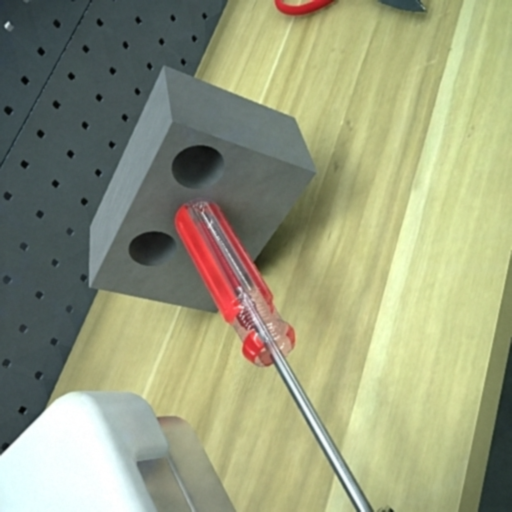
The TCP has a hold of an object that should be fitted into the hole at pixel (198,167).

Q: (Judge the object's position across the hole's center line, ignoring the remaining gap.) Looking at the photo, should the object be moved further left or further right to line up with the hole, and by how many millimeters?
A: Further right, 5.5 mm
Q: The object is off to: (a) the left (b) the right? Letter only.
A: a
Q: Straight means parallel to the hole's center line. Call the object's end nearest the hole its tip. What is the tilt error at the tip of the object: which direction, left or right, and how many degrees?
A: Left, 15°
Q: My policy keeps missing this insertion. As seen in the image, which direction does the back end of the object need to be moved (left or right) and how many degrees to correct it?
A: Left, 15 degrees
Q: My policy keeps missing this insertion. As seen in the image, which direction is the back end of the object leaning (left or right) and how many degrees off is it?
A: Right, 15 degrees
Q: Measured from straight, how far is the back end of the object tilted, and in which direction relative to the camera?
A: 5°, away from the camera
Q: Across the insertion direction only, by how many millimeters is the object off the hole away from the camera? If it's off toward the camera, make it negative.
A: +23.2 mm
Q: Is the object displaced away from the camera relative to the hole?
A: Yes
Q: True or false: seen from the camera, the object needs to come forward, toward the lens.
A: True
